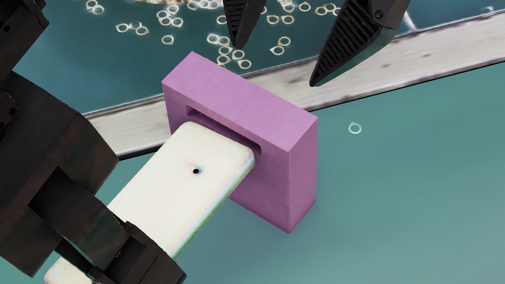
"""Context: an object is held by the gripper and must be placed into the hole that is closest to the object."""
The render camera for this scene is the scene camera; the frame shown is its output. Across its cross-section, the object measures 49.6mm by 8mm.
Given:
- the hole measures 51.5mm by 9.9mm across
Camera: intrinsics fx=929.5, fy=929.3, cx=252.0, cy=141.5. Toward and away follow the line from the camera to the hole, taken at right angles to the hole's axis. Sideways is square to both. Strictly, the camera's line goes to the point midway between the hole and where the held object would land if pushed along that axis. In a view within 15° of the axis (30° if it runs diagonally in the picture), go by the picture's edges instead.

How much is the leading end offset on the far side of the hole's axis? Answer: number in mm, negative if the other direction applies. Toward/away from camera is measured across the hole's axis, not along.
7
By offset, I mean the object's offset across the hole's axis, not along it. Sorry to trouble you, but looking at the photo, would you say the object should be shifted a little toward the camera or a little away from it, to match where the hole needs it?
toward
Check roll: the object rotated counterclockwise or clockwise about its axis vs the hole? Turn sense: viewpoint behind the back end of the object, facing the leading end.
Counterclockwise
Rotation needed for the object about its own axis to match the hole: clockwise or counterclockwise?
Clockwise
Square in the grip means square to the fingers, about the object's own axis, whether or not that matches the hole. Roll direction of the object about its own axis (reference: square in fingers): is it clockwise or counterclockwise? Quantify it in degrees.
Counterclockwise, 7°
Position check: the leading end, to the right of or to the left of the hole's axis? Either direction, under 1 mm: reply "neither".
Right
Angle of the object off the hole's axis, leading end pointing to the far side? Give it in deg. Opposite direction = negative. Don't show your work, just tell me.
-1
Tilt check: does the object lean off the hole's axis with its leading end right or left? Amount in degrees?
Left, 1°
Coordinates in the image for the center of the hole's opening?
(222, 129)
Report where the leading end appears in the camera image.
(222, 137)
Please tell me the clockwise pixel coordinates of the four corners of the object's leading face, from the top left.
(189, 118), (254, 148), (256, 157), (192, 127)
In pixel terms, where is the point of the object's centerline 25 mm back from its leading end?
(194, 169)
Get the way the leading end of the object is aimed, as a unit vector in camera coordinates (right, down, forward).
[0.58, -0.68, 0.45]
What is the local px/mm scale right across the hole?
1.8
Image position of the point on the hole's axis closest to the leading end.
(222, 130)
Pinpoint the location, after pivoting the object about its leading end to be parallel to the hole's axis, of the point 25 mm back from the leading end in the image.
(194, 168)
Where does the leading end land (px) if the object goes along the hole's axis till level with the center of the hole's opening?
(222, 137)
